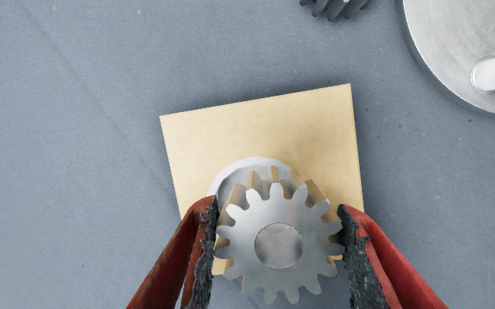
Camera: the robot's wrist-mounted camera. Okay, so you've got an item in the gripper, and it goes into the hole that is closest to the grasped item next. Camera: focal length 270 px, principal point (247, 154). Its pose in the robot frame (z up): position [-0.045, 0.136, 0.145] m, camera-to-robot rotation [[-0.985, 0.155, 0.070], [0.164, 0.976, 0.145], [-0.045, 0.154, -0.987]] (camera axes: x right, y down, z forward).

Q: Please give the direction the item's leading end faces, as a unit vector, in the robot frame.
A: [0.00, 0.00, -1.00]
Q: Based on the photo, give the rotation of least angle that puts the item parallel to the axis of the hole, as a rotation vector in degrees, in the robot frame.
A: [0, 0, 0]
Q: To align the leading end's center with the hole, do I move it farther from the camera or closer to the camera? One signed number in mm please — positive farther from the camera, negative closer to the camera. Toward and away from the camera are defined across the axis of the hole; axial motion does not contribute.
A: 4
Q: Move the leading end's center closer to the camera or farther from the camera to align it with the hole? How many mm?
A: Farther, 4 mm
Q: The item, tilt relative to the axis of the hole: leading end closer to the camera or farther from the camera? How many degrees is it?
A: 0°
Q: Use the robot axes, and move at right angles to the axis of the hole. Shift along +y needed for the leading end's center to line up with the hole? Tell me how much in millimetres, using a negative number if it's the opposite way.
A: 3
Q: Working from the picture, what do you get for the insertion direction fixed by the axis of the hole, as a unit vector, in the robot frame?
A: [0.00, 0.00, -1.00]
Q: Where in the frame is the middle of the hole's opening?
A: (258, 209)
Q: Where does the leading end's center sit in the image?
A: (274, 215)
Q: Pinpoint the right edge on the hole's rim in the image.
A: (304, 206)
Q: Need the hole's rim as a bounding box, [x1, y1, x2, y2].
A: [213, 164, 303, 251]
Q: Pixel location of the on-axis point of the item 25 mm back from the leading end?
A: (278, 245)
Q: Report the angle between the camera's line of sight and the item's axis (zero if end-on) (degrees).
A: 22°
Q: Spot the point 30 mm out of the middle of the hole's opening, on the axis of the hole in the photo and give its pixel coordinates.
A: (257, 237)
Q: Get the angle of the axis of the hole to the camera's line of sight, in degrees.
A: 20°
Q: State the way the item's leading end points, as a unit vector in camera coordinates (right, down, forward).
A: [0.05, -0.15, 0.99]
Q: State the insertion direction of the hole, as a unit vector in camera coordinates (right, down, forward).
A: [0.05, -0.15, 0.99]
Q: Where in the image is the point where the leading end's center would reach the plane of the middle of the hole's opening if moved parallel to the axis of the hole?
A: (272, 201)
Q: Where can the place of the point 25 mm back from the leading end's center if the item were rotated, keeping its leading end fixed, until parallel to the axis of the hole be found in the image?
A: (279, 245)
